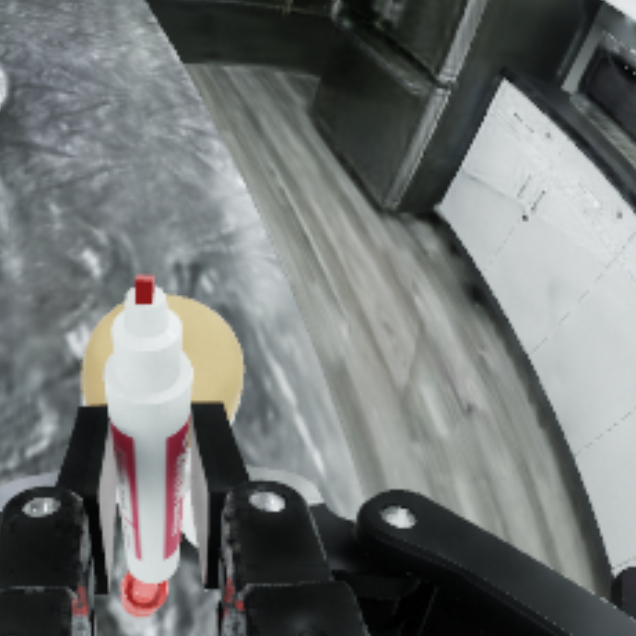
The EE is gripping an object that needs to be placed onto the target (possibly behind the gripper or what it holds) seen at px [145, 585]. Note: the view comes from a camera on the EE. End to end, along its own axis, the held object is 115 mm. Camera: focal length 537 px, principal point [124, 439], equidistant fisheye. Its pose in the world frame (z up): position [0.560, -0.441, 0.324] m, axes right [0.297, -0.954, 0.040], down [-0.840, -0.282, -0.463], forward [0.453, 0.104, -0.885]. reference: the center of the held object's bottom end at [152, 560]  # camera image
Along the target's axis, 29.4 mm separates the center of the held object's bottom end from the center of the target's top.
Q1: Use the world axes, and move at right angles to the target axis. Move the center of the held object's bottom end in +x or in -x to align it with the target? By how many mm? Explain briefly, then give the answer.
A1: Move right ≈ -0.1 mm, along [0.30, -0.95, 0.00]
Move down in the image ≈ 2.2 mm, along [-0.95, -0.30, 0.00]
x: -0.1 × 0.3 + 2.2 × -0.95 = -2.1 mm
=> -x, 2.1 mm
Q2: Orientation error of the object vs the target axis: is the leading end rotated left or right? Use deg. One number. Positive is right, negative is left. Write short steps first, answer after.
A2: Leading end at [152, 560]
50 mm back along its center line: [151, 484]
If it were straight, that would be at [170, 509]
The difference has a component of 18.6 px left
At about 3.97 px/mm, that's 18.6 / 3.97 = 4.7 mm
Its top leans asin(4.7 / 50) = 5° that way, so its leading end points right
=> 5
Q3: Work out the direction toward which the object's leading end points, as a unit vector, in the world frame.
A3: [-0.10, -0.13, -0.99]
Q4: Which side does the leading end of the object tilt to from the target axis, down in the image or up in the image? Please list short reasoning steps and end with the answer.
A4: Leading end at [152, 560]
50 mm back along its center line: [151, 484]
If it were straight, that would be at [170, 509]
The difference has a component of 25.7 px up in the image
At about 3.71 px/mm, that's 25.7 / 3.71 = 6.9 mm
Its top leans asin(6.9 / 50) = 8° that way, so its leading end points down in the image
=> Down
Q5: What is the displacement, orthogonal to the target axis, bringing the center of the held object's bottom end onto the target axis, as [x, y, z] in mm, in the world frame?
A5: [-2.2, -0.6, 0.0]
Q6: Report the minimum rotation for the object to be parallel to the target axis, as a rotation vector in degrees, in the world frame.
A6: [8, -6, 0]
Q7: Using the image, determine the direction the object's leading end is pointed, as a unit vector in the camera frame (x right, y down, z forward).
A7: [0.05, 0.58, 0.81]
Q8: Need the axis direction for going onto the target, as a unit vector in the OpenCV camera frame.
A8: [-0.04, 0.46, 0.89]
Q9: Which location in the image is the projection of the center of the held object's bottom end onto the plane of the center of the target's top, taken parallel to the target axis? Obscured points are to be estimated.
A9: [145, 580]
